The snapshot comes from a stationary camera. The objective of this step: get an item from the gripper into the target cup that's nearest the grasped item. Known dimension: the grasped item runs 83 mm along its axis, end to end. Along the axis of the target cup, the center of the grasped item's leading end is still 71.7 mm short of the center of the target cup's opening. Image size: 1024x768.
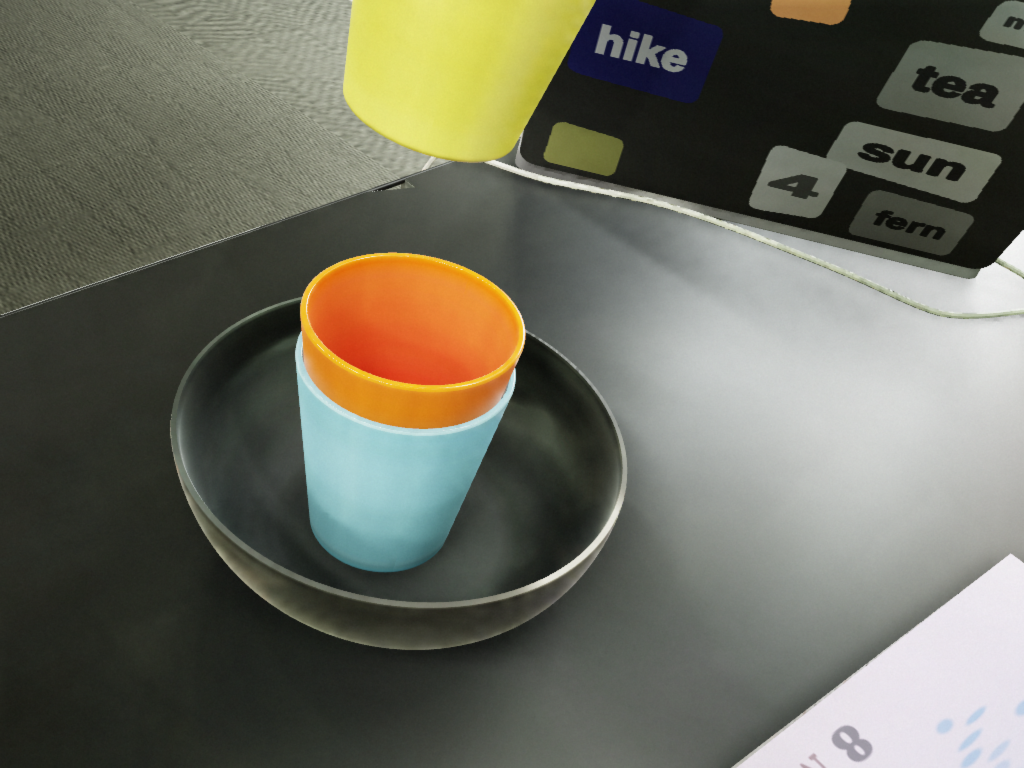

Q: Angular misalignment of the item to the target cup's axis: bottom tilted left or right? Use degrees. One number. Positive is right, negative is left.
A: -8
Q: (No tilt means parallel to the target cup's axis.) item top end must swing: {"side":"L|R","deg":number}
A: {"side":"L","deg":8}
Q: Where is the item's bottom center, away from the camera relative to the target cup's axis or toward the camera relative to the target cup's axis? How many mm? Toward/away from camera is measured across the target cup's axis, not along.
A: Away, 4 mm
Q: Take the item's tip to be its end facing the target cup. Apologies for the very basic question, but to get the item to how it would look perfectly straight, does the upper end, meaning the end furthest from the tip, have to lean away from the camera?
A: No
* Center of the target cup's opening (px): (415, 316)
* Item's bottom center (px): (429, 117)
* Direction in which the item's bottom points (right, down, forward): [-0.33, 0.76, 0.57]
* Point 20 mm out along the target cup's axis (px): (423, 267)
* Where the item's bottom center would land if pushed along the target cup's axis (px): (398, 305)
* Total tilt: 8°
